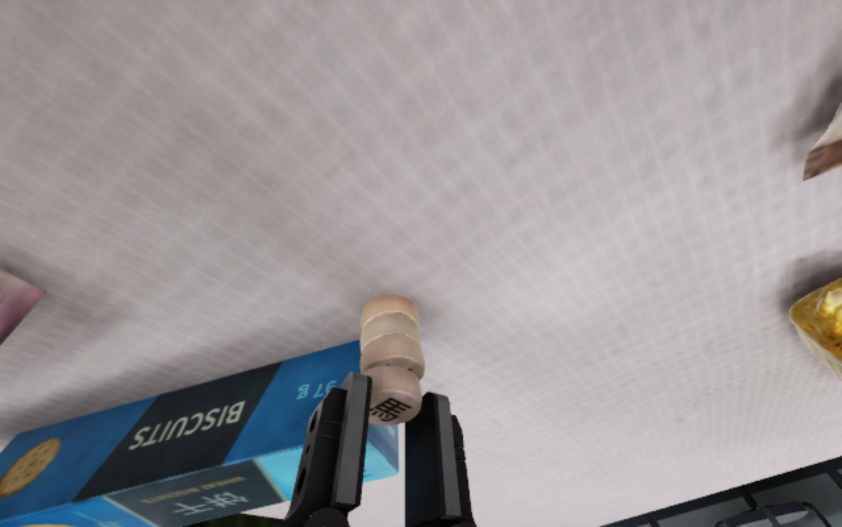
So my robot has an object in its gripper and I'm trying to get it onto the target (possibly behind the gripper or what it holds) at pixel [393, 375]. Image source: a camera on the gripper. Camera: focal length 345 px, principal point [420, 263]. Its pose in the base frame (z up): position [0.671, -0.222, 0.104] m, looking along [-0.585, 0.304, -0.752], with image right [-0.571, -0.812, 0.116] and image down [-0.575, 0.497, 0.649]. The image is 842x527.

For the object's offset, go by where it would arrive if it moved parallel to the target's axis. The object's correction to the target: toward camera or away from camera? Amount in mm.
Toward camera, 1 mm.
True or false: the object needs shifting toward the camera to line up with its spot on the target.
True
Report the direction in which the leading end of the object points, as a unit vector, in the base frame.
[-0.06, -0.03, -1.00]
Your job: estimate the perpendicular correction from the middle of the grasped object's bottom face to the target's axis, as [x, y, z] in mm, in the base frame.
[-0.3, -2.7, 0.0]
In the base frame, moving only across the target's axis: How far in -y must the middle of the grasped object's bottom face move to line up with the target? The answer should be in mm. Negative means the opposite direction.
+3
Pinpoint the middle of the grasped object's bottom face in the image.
[387, 383]
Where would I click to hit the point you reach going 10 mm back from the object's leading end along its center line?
[387, 408]
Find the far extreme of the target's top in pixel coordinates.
[394, 392]
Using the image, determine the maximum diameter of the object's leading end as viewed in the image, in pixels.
65 px
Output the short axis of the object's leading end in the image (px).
36 px
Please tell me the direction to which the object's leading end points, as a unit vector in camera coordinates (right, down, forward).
[-0.06, -0.63, 0.78]
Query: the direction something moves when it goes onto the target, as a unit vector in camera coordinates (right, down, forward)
[-0.12, -0.65, 0.75]
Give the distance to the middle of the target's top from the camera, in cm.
13.9 cm
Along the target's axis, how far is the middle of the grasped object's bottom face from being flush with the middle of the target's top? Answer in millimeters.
2 mm
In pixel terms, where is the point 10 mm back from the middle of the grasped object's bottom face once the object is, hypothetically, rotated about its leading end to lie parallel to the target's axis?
[388, 408]
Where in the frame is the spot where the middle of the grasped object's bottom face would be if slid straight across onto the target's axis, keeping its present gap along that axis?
[393, 380]
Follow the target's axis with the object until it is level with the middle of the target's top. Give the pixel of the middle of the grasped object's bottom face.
[387, 378]
